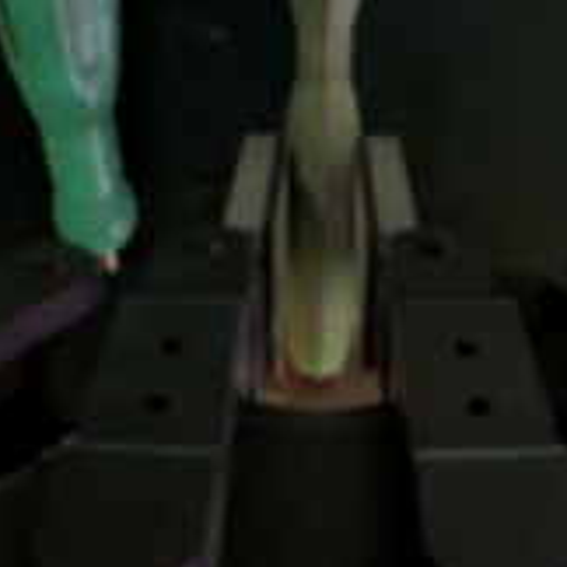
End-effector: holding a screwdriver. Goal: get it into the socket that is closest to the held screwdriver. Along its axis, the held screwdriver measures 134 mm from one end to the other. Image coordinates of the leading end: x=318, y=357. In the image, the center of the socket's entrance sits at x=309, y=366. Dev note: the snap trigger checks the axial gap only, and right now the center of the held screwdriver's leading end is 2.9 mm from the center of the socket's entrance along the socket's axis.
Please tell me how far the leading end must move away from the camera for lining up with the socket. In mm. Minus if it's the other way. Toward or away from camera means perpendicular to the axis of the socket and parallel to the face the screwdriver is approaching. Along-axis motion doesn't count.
0.4
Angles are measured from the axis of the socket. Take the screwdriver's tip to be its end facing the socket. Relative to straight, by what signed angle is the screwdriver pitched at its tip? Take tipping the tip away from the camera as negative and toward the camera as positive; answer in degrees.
+9°
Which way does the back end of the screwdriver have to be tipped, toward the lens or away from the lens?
Toward the lens
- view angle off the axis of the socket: 40°
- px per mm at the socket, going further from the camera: 4.2
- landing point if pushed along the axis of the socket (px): x=318, y=367
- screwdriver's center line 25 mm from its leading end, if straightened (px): x=317, y=259
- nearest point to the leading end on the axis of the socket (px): x=309, y=356
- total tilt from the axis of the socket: 9°
